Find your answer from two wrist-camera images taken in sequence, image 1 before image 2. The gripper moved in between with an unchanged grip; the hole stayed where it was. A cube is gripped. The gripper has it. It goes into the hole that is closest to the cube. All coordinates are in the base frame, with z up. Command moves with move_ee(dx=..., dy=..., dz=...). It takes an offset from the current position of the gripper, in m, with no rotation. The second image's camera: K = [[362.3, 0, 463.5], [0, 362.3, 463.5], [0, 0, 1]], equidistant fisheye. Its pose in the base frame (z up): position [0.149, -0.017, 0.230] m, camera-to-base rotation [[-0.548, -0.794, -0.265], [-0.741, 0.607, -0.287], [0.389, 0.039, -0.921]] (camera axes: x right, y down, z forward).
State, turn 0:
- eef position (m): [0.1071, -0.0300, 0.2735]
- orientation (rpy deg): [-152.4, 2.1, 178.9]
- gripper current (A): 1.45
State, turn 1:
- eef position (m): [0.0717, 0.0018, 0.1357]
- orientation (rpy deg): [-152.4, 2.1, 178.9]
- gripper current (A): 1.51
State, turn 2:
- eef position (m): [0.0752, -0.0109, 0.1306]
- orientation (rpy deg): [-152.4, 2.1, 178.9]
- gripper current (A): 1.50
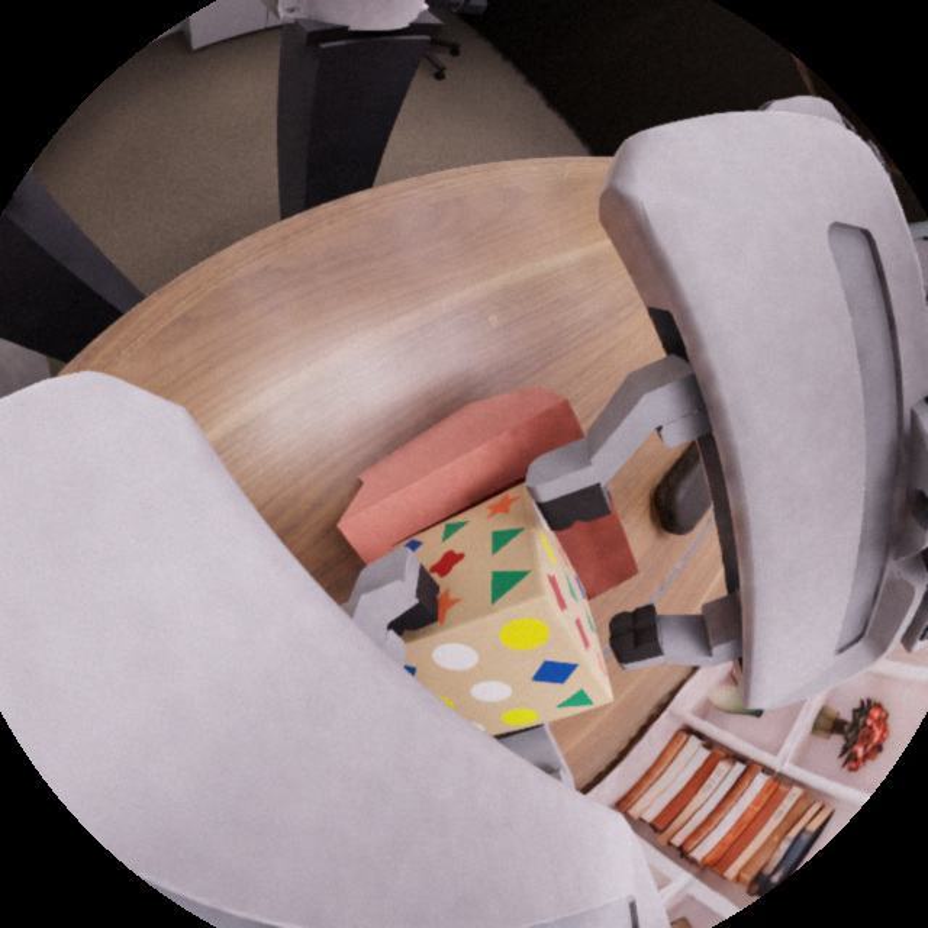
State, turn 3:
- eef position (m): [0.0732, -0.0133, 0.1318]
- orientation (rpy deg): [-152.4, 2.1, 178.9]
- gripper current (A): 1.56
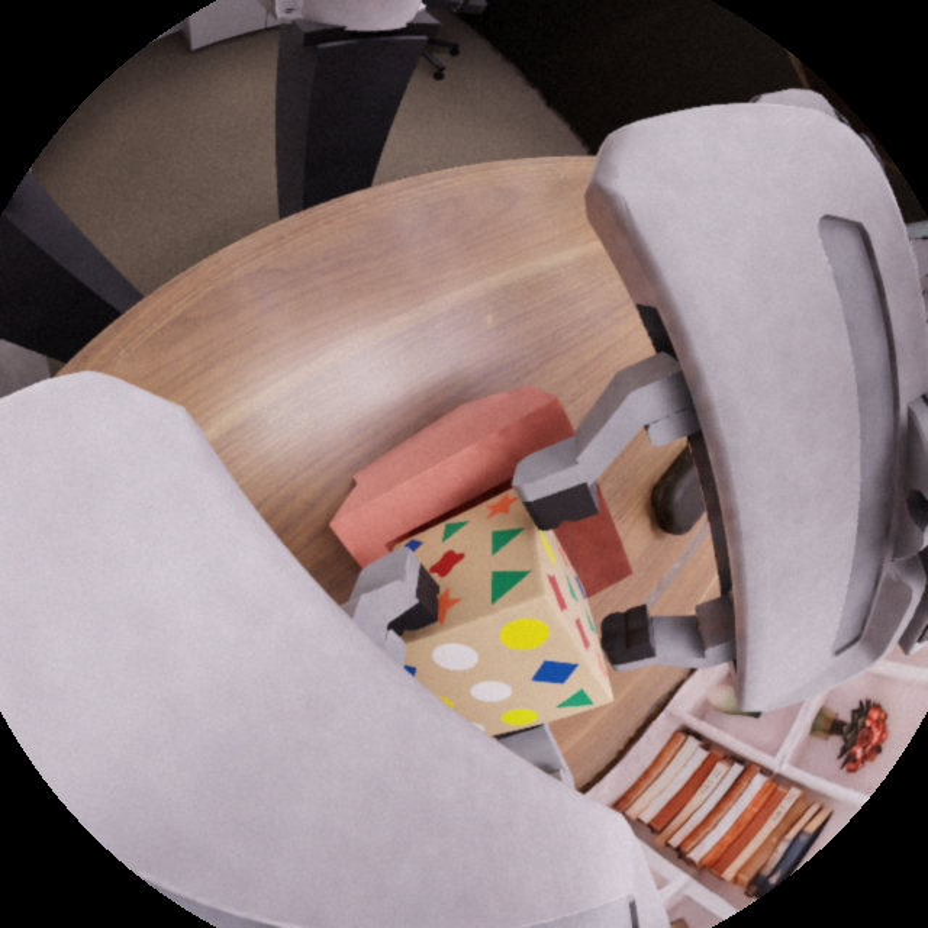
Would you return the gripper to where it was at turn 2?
move_ee(dx=0.0020, dy=0.0024, dz=-0.0012)
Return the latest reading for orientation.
[-152.4, 2.1, 178.9]
